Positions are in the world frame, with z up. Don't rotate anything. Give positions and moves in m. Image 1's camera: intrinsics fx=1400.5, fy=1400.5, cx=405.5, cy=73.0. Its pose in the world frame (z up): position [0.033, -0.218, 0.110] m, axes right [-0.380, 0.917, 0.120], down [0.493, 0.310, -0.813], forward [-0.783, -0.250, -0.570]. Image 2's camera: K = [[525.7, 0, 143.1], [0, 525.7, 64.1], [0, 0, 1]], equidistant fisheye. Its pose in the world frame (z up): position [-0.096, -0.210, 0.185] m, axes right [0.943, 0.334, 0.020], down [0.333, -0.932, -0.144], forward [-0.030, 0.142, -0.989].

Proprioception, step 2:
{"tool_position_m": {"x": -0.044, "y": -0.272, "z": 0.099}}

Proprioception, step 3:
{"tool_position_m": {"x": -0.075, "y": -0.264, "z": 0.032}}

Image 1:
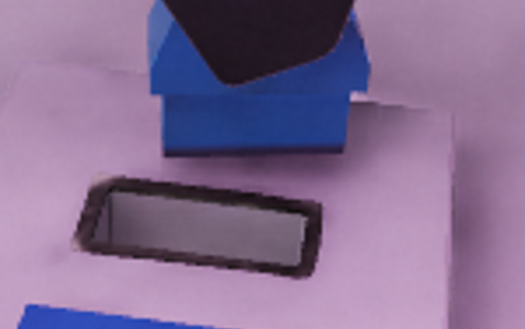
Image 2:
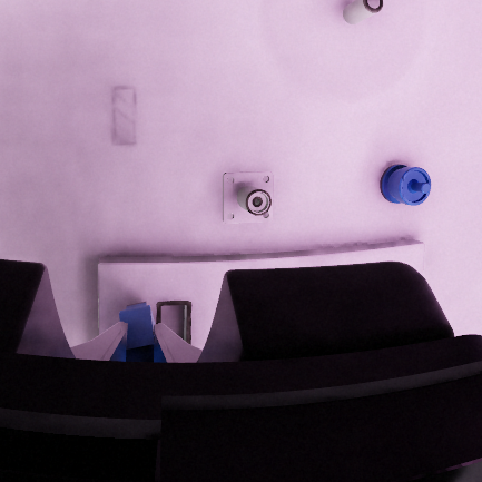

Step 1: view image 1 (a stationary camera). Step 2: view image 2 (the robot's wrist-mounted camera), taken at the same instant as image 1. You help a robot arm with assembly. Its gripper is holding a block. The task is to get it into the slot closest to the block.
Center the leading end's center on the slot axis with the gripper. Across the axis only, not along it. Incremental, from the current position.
{"x": 0.011, "y": 0.000, "z": 0.000}
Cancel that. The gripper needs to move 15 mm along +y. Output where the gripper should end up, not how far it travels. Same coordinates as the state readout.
{"x": -0.075, "y": -0.249, "z": 0.032}
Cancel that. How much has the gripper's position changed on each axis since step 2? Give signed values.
{"x": -0.031, "y": 0.008, "z": -0.067}
